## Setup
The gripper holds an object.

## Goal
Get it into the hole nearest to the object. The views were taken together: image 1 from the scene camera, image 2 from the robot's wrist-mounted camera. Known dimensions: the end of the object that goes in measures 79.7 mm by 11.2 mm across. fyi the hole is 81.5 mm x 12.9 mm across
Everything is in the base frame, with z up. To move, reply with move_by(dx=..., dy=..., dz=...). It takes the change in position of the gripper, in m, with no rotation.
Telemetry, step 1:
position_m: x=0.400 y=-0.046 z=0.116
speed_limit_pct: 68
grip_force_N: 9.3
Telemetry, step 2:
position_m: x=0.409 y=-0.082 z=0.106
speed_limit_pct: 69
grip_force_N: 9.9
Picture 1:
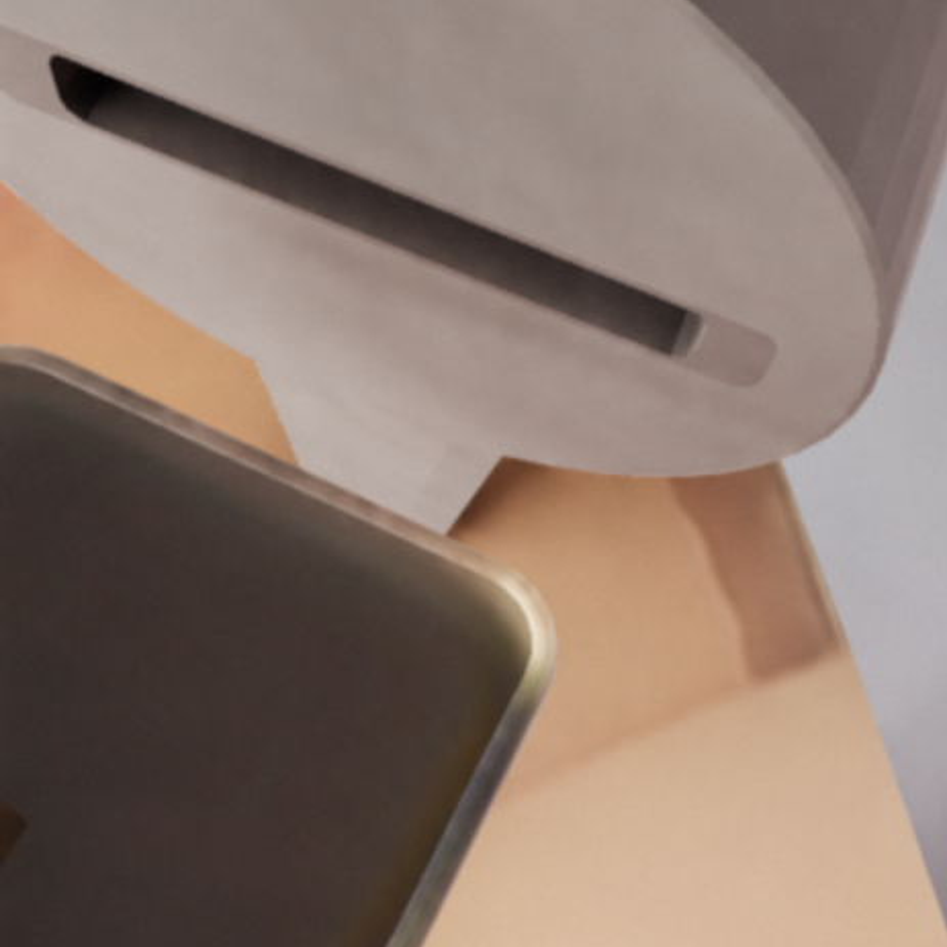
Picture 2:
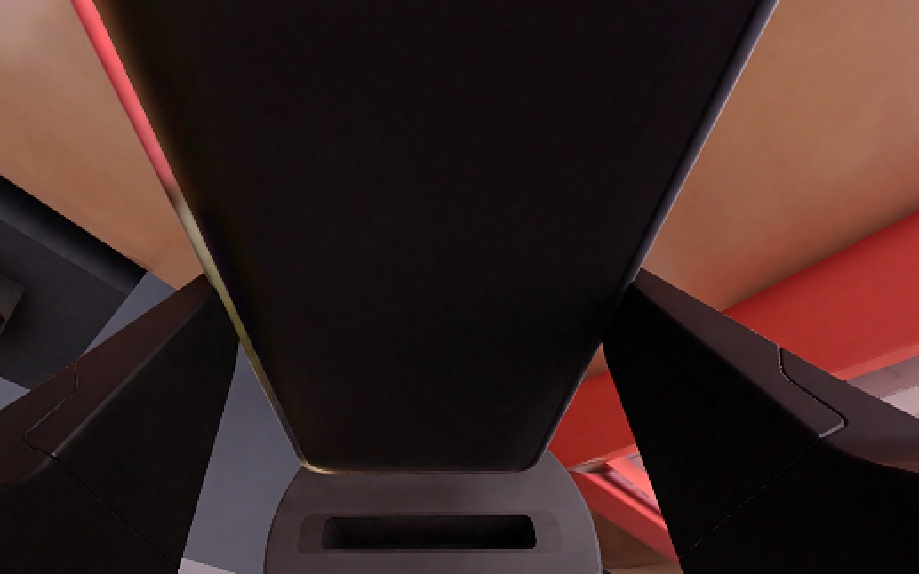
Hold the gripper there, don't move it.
move_by(dx=0.000, dy=0.000, dz=0.000)
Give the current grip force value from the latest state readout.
9.9 N
